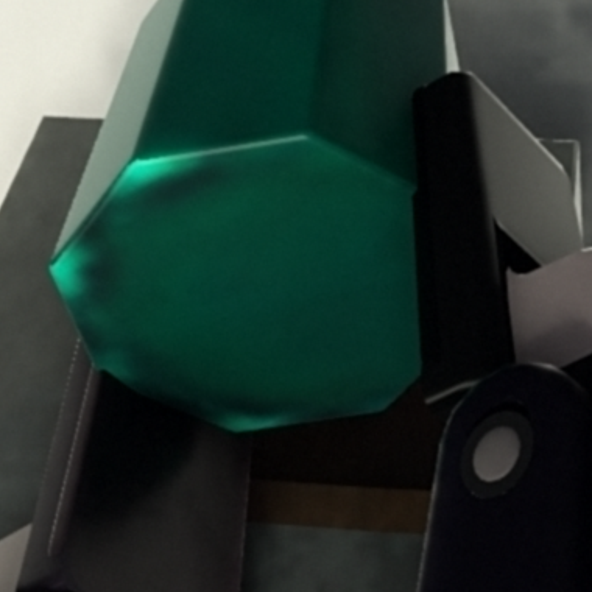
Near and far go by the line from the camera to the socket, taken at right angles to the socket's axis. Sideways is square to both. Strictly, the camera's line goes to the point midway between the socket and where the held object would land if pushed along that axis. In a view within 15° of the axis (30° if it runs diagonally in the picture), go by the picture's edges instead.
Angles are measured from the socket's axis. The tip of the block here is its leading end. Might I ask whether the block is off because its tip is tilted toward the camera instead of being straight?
Yes
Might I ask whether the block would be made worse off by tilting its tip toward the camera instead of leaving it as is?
Yes
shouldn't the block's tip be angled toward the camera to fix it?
no
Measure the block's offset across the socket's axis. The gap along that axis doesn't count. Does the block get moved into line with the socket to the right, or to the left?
right
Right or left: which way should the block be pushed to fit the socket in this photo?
It should be pushed to the right.
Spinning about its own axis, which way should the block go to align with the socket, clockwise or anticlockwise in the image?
It should go clockwise.
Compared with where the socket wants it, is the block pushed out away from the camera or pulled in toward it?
Pulled in
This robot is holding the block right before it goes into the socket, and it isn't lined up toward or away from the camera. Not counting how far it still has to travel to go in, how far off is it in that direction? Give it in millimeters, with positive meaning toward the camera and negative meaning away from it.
+1.7 mm
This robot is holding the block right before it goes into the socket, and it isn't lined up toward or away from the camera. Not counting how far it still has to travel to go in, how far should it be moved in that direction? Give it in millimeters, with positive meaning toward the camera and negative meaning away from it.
-1.7 mm
